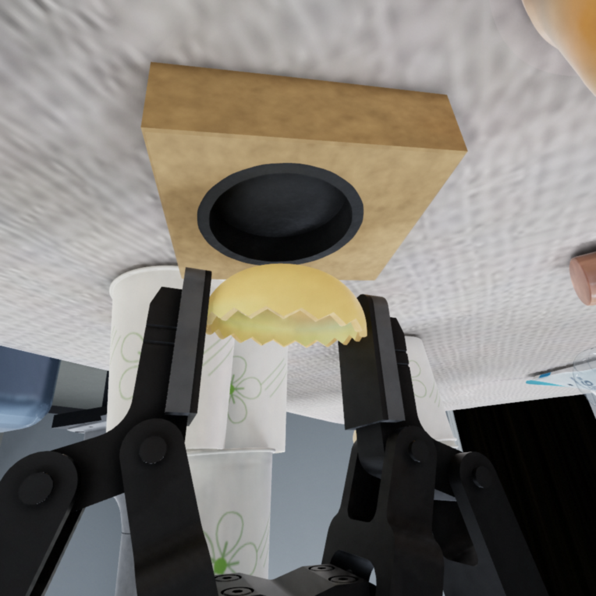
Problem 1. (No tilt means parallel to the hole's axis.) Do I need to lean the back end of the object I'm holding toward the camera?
Yes.
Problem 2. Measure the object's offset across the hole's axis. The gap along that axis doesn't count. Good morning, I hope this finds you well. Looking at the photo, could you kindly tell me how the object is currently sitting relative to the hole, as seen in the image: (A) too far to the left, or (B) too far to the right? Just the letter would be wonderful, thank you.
B
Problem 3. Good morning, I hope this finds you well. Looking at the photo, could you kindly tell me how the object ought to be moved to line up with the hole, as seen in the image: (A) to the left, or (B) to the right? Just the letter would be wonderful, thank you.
A
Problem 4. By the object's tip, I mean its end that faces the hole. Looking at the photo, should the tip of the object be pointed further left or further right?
It should be pointed further left.
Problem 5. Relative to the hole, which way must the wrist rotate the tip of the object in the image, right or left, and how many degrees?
Left, 7 degrees
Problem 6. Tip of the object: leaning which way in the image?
Right
